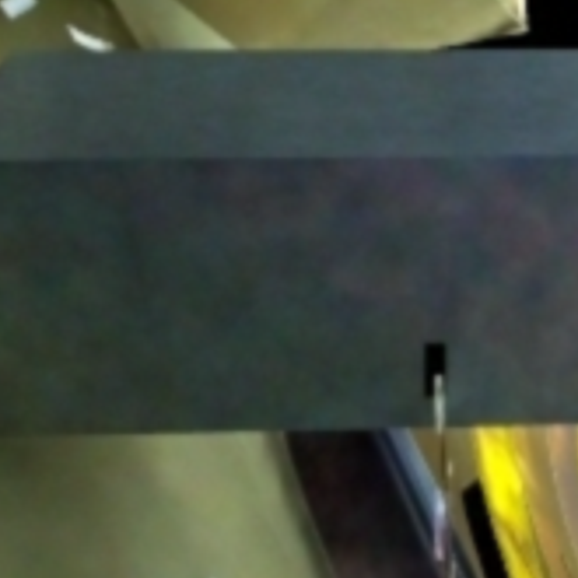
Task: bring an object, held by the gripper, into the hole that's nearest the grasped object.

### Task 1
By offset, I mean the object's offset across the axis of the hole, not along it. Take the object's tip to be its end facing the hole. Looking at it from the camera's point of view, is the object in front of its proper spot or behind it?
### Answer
behind
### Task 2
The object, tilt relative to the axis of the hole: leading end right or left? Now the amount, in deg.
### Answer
0°
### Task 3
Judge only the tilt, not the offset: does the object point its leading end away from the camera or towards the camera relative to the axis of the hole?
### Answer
Away
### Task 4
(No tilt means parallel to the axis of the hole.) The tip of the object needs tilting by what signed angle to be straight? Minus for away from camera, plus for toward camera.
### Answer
+3°
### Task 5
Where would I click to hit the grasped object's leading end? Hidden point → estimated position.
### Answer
[439, 394]
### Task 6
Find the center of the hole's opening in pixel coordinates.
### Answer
[435, 370]
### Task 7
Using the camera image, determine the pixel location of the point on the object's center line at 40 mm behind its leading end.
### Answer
[443, 535]
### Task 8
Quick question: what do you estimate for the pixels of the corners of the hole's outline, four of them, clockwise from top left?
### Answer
[425, 345], [445, 344], [445, 395], [425, 395]
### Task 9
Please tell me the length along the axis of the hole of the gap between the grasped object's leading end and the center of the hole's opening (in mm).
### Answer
0.9 mm
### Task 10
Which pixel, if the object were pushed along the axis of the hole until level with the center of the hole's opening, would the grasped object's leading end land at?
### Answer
[439, 391]
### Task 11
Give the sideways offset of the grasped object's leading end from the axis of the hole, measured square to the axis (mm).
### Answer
3.9 mm
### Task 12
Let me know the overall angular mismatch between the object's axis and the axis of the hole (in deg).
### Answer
3°
